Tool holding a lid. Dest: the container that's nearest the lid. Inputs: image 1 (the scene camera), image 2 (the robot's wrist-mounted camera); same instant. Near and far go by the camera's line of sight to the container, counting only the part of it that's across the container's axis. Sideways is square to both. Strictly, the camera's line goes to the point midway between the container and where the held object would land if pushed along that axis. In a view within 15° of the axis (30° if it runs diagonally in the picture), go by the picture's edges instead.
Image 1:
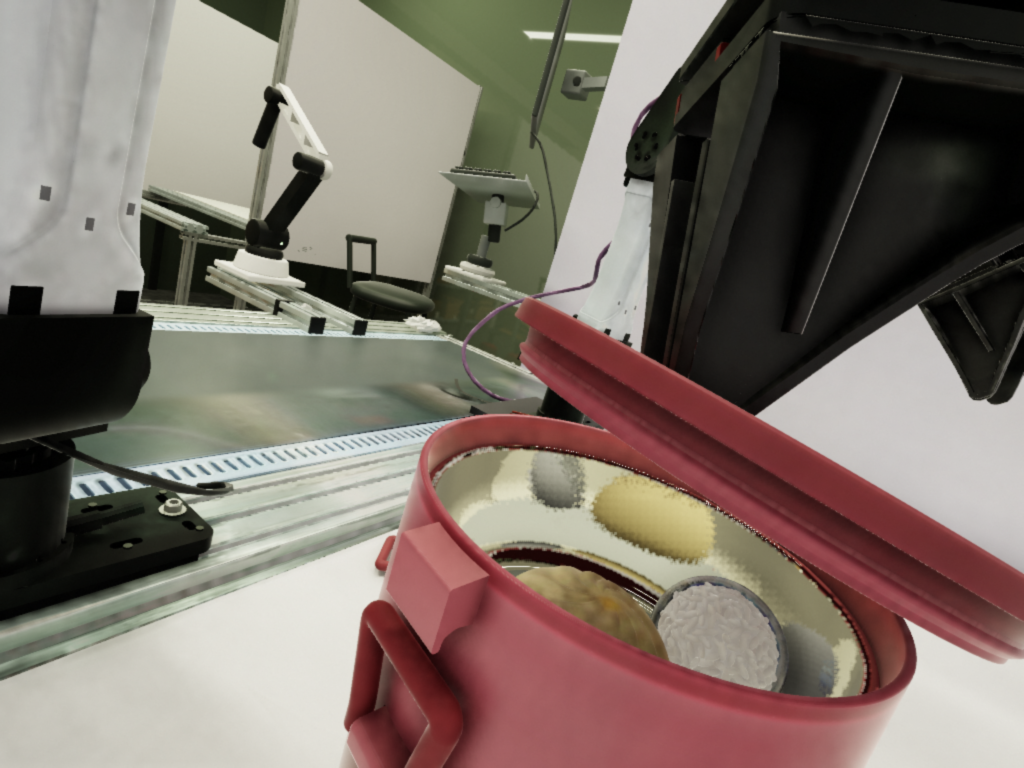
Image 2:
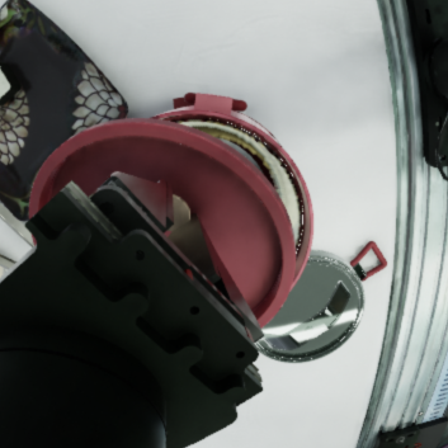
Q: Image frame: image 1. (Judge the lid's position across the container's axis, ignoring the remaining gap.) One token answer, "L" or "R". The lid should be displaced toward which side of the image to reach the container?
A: L

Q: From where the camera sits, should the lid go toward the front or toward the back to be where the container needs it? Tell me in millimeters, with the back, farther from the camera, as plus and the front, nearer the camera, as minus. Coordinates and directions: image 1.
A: +6 mm

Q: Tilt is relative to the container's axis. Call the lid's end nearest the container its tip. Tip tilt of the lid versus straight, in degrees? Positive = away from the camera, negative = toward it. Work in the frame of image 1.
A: -11°

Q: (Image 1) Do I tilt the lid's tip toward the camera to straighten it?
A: No.

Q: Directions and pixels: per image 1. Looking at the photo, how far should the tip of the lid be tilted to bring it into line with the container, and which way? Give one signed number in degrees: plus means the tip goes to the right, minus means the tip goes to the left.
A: 10°

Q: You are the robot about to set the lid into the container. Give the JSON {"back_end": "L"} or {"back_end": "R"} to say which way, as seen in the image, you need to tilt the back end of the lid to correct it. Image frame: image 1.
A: {"back_end": "L"}
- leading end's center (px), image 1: [721, 477]
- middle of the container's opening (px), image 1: [648, 507]
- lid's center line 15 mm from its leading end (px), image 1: [750, 432]
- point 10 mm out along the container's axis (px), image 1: [659, 478]
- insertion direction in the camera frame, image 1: [-0.29, 0.93, 0.24]
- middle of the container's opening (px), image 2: [192, 234]
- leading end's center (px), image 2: [158, 243]
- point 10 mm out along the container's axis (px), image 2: [190, 240]
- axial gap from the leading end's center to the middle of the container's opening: 20 mm
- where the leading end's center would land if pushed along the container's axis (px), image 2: [164, 230]
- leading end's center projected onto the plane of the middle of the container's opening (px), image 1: [695, 537]
